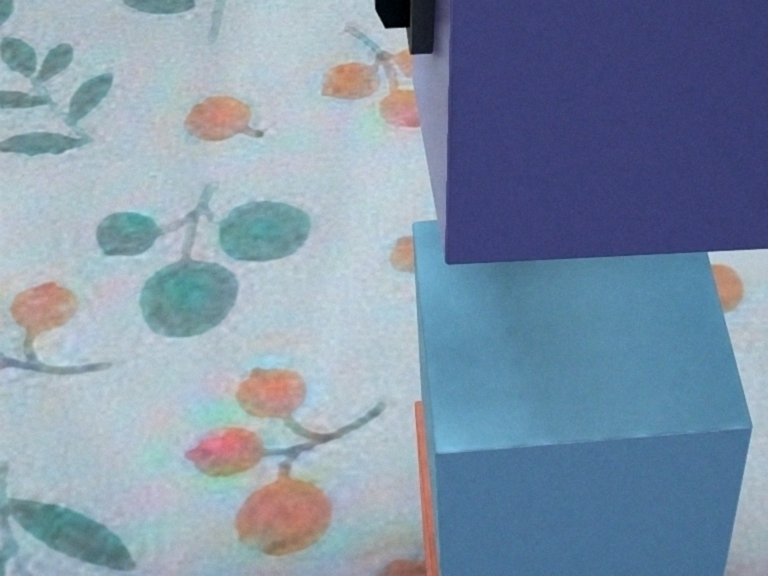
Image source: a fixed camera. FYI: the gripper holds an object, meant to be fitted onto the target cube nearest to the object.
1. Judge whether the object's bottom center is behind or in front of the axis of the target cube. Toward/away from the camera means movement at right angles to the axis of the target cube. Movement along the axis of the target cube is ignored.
Behind
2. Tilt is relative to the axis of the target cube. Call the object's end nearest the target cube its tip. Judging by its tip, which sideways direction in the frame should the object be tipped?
Right
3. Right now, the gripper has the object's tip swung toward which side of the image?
Left
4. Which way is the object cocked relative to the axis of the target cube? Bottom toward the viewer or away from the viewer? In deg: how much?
11 deg toward
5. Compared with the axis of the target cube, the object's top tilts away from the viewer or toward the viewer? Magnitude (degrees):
11 deg away
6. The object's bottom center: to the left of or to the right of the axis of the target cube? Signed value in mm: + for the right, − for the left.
2.3
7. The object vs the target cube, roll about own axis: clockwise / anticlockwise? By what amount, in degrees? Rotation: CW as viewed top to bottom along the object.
1 deg anticlockwise
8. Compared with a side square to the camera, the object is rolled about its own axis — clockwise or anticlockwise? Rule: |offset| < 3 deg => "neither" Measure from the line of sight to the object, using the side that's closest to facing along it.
Anticlockwise
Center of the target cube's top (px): [572, 317]
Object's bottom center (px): [590, 159]
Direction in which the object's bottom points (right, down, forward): [0.00, 0.79, 0.62]
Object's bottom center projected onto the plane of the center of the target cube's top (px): [583, 283]
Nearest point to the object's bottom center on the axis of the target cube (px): [577, 194]
